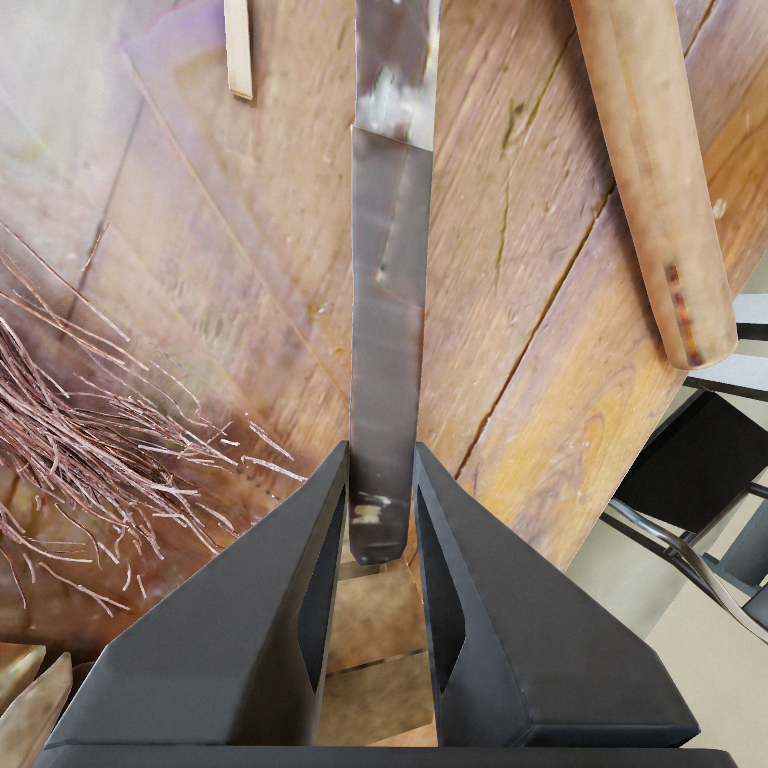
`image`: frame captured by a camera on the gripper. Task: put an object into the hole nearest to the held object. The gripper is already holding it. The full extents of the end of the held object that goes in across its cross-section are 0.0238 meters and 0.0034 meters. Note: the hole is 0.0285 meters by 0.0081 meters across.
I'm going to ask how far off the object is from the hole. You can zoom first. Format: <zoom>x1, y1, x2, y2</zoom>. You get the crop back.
<zoom>230, 380, 540, 690</zoom>
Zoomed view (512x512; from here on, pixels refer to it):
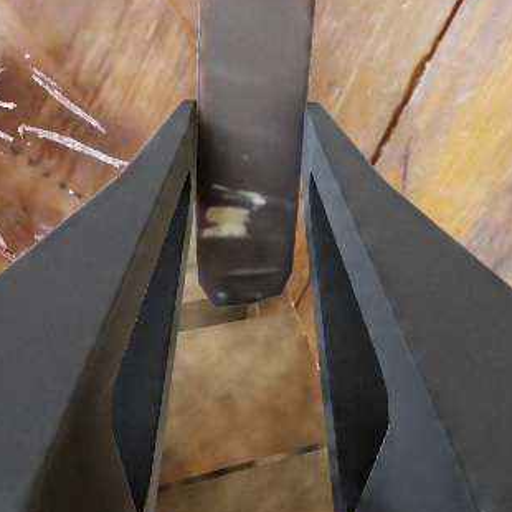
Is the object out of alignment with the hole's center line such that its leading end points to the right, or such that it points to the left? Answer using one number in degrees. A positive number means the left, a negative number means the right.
0
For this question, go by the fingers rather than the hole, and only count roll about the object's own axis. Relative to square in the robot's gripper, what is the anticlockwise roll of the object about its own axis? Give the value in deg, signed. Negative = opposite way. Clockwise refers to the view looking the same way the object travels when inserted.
9
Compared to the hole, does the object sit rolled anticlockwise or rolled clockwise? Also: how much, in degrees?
5 degrees clockwise
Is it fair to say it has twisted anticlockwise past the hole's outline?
No
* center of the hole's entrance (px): [200, 313]
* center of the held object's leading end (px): [242, 302]
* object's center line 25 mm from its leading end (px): [246, 212]
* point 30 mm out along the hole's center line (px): [202, 205]
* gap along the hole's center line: 3.0 mm
